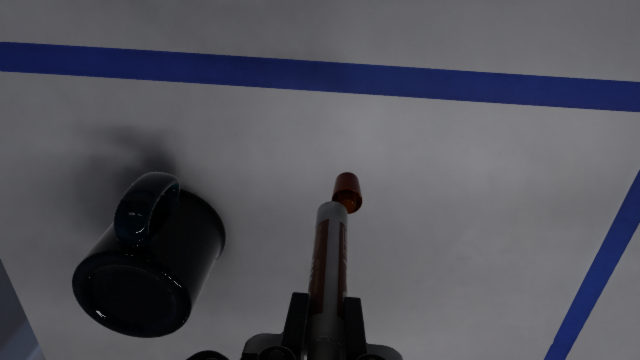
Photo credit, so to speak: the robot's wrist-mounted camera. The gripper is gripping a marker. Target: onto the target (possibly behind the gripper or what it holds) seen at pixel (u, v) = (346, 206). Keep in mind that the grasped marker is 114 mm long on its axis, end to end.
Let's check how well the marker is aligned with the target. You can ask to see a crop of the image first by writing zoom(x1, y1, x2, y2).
zoom(270, 170, 370, 270)
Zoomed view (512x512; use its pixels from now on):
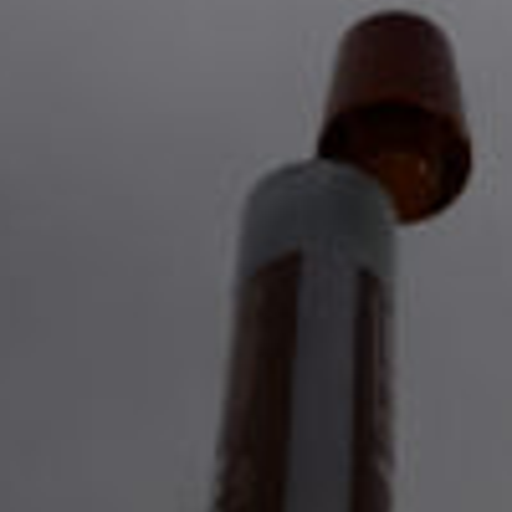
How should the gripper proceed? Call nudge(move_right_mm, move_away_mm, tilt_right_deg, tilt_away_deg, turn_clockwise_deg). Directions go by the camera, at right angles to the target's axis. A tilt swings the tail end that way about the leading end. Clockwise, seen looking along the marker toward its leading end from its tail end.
nudge(8.3, -1.8, 0, 1, 0)
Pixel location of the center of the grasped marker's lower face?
[318, 224]
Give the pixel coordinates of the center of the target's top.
[393, 186]
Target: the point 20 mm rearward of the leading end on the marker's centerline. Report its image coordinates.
[312, 333]
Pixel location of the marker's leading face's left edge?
[240, 222]
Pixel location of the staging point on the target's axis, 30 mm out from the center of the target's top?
[395, 351]
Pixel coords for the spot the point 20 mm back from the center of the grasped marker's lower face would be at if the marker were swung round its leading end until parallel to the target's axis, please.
[313, 335]
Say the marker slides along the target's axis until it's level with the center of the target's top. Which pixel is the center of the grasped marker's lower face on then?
[320, 198]
